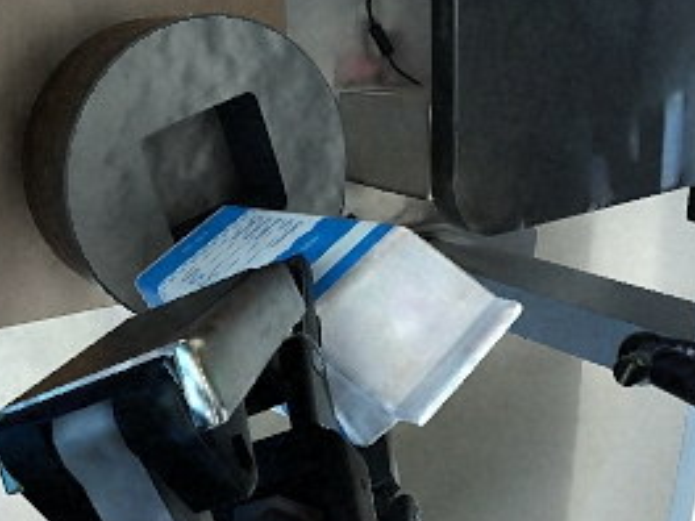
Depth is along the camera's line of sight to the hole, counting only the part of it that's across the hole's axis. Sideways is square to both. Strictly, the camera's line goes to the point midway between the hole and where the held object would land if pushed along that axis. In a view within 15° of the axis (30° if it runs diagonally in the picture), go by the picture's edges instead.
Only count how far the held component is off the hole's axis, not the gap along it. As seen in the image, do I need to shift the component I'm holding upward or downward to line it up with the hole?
upward

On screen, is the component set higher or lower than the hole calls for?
lower

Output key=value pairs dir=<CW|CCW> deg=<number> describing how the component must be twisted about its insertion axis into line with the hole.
dir=CW deg=10

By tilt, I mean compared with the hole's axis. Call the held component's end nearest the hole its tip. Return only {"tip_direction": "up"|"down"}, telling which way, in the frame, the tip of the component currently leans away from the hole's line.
{"tip_direction": "down"}

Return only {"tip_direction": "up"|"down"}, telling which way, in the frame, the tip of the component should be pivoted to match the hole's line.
{"tip_direction": "up"}
